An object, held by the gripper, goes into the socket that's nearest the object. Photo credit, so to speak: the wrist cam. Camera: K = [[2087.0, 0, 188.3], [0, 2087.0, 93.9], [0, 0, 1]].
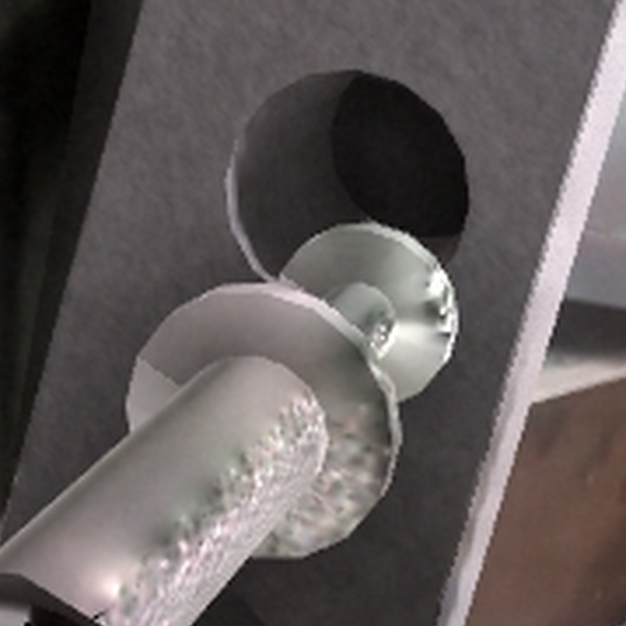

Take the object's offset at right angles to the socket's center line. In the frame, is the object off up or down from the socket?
down
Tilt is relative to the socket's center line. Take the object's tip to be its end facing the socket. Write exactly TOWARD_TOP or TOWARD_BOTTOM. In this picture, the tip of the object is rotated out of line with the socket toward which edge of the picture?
TOWARD_TOP
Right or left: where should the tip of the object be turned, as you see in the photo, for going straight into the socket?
left
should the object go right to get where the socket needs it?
no
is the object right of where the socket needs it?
yes
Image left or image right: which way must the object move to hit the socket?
Image left
